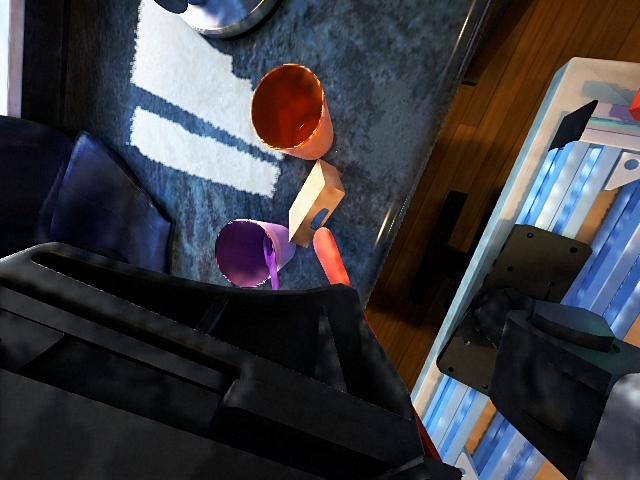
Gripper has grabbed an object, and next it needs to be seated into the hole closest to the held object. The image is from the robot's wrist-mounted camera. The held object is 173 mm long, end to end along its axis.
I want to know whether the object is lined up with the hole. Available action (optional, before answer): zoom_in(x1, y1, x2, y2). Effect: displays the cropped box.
zoom_in(230, 170, 380, 320)
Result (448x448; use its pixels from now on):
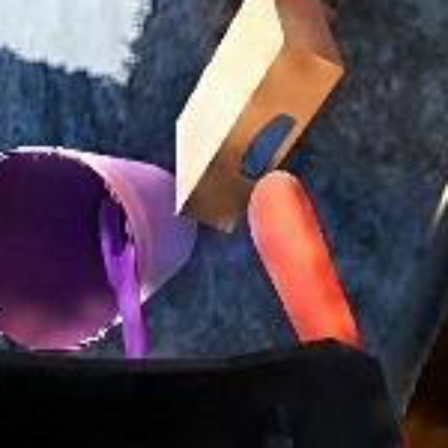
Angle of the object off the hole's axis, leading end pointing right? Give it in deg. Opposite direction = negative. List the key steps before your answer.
Leading end at (264, 188)
50 mm back along its center line: (314, 300)
If it were straight, that would be at (284, 320)
The difference has a component of 32.6 px right
At about 4.15 px/mm, that's 32.6 / 4.15 = 7.9 mm
Its back end leans asin(7.9 / 50) = 9° that way, so its leading end points left
=> -9
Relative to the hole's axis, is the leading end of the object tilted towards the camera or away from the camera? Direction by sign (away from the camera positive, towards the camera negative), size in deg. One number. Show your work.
Leading end at (264, 188)
50 mm back along its center line: (314, 300)
If it were straight, that would be at (284, 320)
The difference has a component of 12.3 px towards the camera
At about 2.63 px/mm, that's 12.3 / 2.63 = 4.7 mm
Its back end leans asin(4.7 / 50) = 5° that way, so its leading end points away from the camera
=> 5
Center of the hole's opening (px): (263, 146)
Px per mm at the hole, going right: 3.1
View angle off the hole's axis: 37°
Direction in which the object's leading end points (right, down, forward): [-0.24, -0.56, 0.79]
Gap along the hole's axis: 20.1 mm
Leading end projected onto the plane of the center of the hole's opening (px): (258, 148)
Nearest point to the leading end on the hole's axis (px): (270, 186)
